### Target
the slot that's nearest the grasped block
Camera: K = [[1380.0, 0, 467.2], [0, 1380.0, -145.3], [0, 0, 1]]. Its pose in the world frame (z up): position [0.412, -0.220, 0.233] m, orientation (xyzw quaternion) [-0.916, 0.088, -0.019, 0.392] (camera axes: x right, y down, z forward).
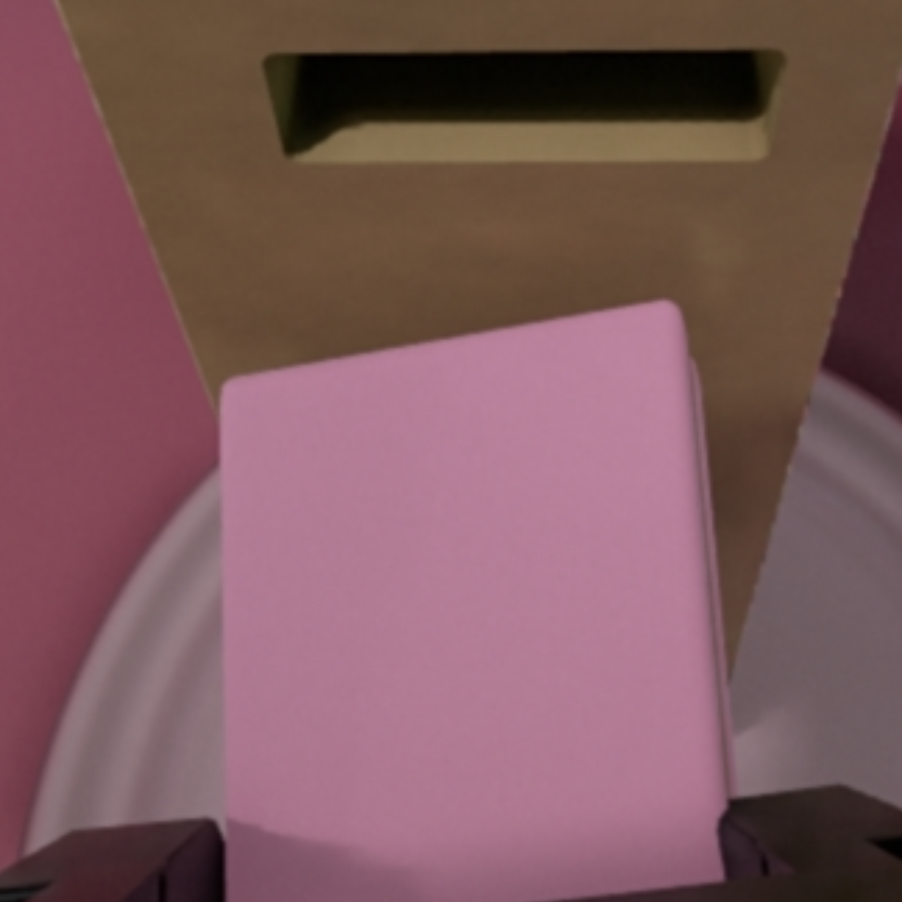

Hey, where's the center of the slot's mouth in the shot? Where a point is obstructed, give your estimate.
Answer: [523, 108]
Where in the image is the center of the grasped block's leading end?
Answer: [460, 367]
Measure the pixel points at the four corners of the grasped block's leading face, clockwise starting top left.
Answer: [218, 369], [676, 291], [696, 365], [267, 435]
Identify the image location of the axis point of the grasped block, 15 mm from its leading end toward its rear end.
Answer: [472, 612]
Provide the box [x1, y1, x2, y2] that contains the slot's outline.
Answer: [259, 48, 789, 162]
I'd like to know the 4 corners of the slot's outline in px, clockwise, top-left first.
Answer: [259, 53], [789, 48], [768, 160], [285, 162]
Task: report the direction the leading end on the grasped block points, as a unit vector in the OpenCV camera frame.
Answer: [-0.05, -0.67, 0.75]
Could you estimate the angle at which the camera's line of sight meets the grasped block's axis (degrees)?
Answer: 62
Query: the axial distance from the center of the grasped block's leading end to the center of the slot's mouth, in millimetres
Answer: 10.5
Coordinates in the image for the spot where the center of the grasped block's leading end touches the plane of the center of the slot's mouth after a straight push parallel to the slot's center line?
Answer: [464, 225]
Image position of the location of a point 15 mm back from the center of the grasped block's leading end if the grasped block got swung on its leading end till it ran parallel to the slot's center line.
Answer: [453, 616]
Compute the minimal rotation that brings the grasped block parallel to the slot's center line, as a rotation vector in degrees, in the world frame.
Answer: [2, 0, -4]
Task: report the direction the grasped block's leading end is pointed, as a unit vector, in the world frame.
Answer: [0.13, 0.99, -0.04]
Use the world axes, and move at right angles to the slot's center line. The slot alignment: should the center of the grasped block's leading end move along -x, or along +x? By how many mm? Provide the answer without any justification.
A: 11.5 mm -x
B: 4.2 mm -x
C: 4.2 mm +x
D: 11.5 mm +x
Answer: C
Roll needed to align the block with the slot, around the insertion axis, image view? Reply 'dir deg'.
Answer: cw 11
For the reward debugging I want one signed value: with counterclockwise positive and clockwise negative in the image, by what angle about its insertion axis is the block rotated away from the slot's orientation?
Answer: 11°
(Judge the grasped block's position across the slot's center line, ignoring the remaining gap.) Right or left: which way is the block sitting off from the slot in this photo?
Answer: left
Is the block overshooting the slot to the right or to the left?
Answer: left
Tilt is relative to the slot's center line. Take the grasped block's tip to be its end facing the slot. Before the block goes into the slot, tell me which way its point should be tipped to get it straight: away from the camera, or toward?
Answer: Toward
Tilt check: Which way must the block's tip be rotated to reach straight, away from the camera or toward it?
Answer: The tip must be rotated 2° toward the camera.
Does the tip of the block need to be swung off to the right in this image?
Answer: Yes.
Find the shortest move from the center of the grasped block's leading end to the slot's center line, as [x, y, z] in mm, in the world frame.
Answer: [4.2, -0.8, 14.0]
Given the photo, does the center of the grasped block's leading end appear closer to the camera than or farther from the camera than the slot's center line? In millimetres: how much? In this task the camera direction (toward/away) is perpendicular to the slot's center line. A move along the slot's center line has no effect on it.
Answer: 14.1 mm farther
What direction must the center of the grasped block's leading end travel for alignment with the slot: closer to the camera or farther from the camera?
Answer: closer
